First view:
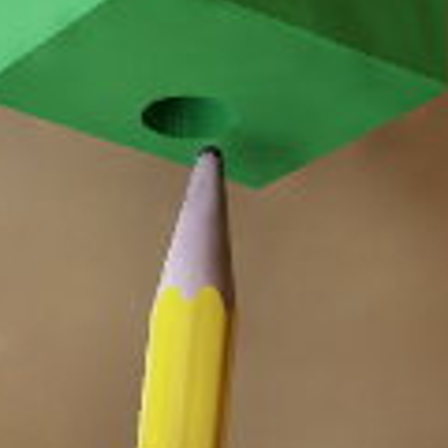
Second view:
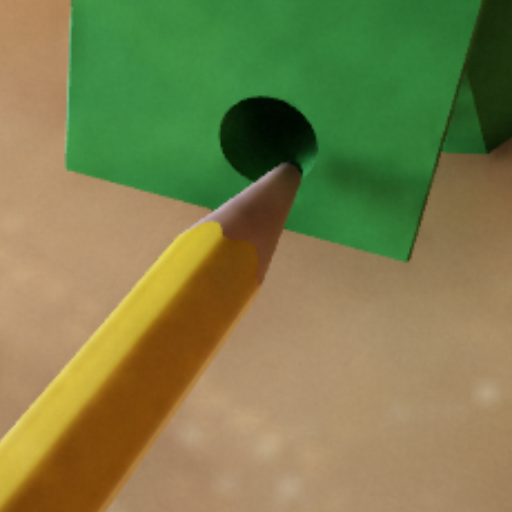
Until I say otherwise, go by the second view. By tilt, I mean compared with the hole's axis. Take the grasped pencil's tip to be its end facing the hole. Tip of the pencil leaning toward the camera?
No
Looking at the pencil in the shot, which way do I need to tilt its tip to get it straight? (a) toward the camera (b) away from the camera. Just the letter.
a
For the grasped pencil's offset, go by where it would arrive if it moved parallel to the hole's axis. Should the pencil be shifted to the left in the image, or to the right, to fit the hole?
It should be shifted to the left.
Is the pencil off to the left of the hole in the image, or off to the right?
It's off to the right.
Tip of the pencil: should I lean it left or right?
Left.
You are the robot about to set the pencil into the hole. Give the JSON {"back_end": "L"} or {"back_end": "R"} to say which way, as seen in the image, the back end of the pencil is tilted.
{"back_end": "L"}
